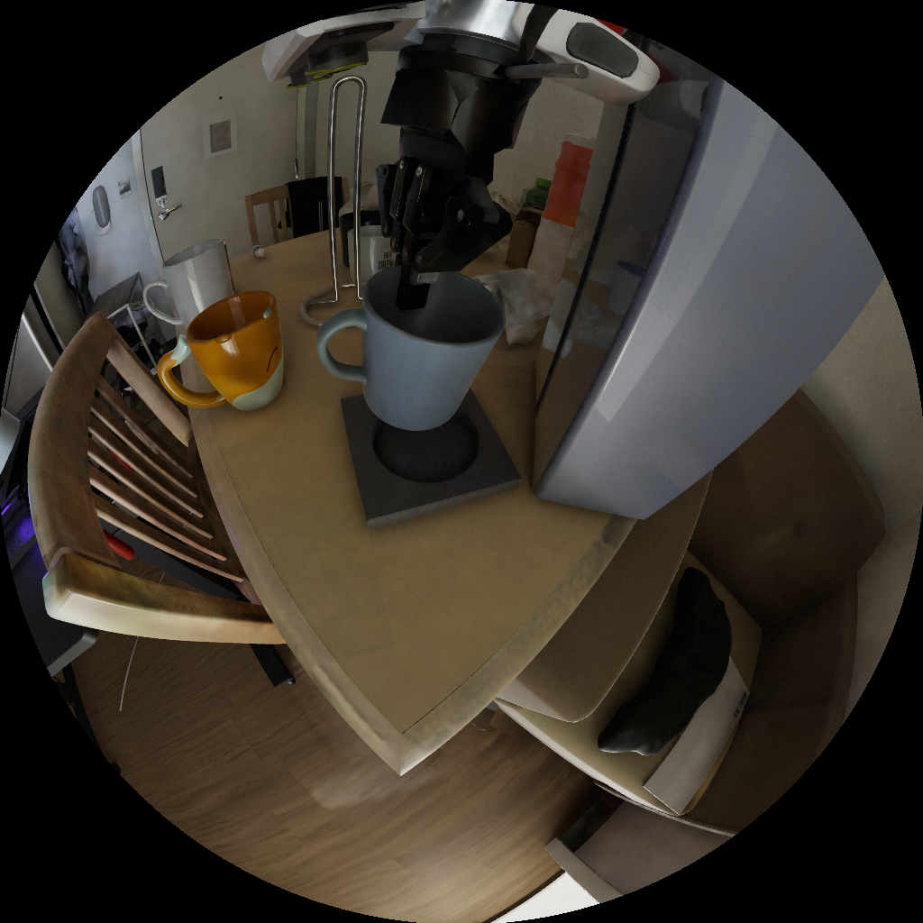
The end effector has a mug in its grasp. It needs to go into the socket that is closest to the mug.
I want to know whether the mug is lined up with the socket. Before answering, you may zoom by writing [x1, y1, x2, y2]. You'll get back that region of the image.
[220, 230, 570, 580]
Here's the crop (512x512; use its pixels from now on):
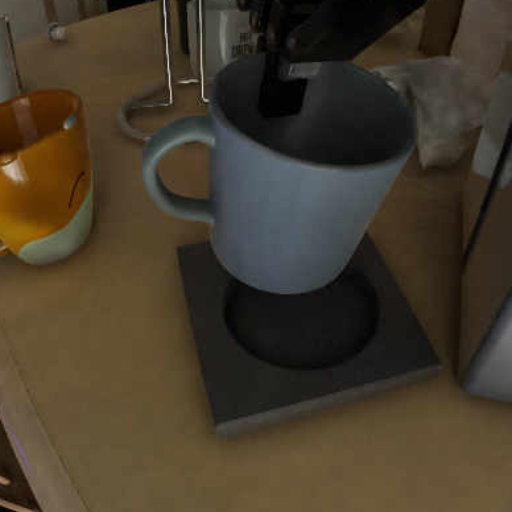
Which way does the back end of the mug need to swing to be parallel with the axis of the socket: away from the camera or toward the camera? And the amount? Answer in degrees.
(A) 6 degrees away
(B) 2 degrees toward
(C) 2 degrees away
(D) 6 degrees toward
A
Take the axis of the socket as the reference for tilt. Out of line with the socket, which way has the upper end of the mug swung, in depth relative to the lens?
Toward the lens
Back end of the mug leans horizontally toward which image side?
Right
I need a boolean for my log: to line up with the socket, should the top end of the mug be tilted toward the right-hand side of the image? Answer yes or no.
no
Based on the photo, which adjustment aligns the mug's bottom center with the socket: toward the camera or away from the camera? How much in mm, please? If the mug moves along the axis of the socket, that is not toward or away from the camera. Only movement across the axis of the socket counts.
Toward, 29.6 mm
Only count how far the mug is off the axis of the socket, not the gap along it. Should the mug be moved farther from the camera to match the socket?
No
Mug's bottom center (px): (280, 235)
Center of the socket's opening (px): (301, 302)
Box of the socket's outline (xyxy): [222, 246, 379, 370]
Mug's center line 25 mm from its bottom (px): (289, 203)
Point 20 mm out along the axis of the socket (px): (303, 276)
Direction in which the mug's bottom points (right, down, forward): [-0.28, 0.47, 0.84]
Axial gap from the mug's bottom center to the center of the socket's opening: 20.5 mm
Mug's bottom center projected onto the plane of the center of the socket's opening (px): (280, 261)
